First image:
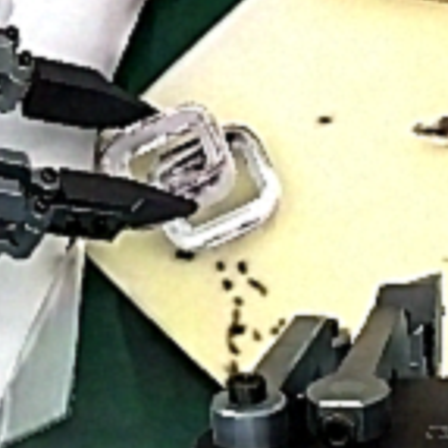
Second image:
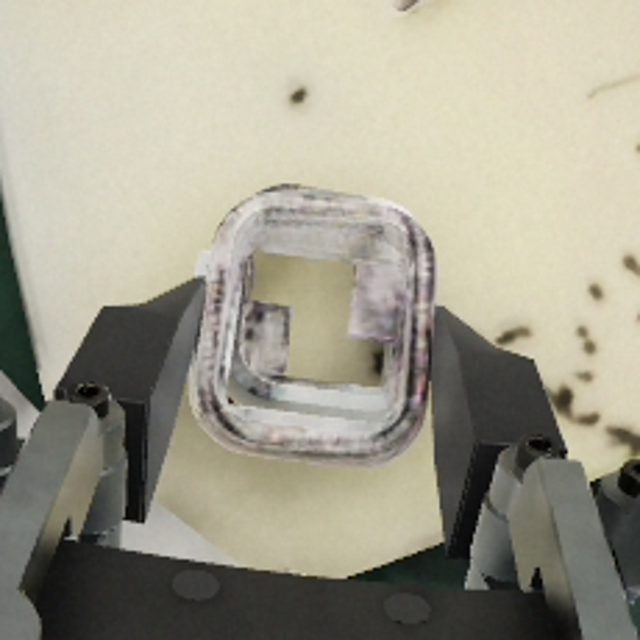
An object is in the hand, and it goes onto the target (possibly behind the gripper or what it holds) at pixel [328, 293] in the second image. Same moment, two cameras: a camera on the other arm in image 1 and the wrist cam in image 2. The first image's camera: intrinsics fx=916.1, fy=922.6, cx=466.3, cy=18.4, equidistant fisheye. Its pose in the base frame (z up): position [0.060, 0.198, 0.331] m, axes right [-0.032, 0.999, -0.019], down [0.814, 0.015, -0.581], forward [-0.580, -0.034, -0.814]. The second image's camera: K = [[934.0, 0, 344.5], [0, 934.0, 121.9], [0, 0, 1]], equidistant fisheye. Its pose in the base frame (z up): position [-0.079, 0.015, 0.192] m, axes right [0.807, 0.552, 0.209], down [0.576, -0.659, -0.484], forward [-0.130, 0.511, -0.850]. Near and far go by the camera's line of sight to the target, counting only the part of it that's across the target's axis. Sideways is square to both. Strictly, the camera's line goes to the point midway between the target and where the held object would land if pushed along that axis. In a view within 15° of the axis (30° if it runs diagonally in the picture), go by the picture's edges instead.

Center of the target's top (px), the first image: [209, 178]
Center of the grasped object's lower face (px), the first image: [171, 173]
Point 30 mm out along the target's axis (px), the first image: [188, 142]
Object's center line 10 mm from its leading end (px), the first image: [162, 158]
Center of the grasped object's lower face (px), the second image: [314, 335]
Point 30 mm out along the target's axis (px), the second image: [361, 238]
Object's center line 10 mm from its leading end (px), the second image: [317, 319]
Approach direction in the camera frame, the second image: [-0.21, 0.48, 0.85]
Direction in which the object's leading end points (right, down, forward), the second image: [-0.09, 0.49, 0.87]
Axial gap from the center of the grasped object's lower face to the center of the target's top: 10 mm
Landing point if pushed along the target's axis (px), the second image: [305, 349]
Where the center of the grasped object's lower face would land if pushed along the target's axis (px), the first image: [178, 184]

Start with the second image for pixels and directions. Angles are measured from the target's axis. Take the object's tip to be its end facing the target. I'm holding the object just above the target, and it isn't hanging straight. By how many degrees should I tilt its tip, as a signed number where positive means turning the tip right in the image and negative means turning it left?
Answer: -6°

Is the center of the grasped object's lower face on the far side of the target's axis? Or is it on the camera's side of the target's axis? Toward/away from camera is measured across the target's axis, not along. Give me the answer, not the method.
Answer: Camera's side

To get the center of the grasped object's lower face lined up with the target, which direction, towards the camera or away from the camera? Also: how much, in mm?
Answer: Away, 13 mm

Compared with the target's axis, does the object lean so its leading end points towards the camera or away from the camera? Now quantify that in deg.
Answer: Away, 4°

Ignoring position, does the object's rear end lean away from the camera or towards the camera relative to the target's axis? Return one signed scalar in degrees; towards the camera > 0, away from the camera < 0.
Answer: 4
